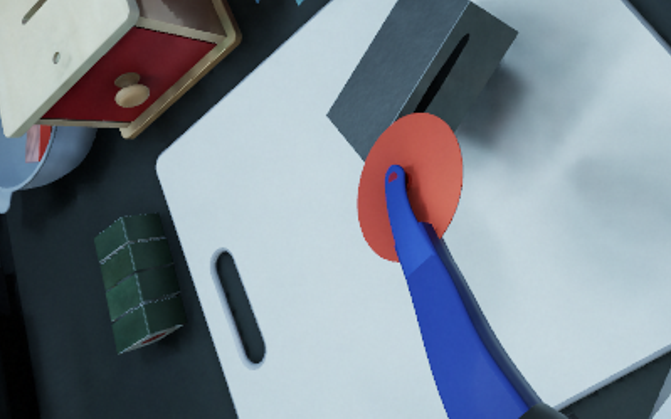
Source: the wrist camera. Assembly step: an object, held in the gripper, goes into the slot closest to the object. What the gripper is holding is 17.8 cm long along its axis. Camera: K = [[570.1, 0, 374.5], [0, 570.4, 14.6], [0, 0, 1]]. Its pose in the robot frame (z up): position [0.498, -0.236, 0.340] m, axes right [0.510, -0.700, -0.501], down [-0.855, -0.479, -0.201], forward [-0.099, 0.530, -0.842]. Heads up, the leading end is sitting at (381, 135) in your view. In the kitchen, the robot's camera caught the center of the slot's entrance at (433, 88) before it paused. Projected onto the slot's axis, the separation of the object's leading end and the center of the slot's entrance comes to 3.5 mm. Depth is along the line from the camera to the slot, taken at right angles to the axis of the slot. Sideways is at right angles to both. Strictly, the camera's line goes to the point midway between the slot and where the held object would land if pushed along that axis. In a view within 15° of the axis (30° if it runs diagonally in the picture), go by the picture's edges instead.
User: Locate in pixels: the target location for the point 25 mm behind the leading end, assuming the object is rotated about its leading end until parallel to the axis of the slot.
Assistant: (410, 167)
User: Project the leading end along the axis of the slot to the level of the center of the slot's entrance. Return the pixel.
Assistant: (377, 131)
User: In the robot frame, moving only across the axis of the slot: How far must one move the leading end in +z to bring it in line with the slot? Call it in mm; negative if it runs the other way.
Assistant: -16
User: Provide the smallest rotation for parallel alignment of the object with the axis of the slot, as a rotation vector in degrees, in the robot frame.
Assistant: [5, 3, 9]
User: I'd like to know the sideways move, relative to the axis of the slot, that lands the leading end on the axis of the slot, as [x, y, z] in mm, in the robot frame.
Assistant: [28.8, -5.7, -16.4]
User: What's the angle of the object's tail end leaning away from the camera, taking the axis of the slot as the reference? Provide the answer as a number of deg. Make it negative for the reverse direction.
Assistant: -2
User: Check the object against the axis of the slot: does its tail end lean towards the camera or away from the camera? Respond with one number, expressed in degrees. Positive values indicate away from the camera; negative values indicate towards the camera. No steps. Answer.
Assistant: -2
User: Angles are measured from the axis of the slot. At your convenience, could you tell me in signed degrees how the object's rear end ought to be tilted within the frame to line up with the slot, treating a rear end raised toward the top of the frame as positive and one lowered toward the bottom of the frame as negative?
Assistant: +11°
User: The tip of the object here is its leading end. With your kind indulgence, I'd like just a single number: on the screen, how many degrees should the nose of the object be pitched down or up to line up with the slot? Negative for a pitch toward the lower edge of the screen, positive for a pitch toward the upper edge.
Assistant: -11°
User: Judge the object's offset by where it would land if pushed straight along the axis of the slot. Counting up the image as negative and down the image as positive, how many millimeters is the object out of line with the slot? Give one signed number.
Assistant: +33 mm
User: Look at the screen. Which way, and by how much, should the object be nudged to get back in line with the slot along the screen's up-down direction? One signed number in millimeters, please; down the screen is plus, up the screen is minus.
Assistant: -33 mm
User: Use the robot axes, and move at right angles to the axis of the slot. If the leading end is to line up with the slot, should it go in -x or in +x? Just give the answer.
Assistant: +x
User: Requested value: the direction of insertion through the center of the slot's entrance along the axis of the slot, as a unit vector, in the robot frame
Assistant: [0.00, 0.94, -0.33]
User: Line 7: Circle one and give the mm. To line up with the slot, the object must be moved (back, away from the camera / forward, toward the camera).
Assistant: Back, away from the camera, 8 mm
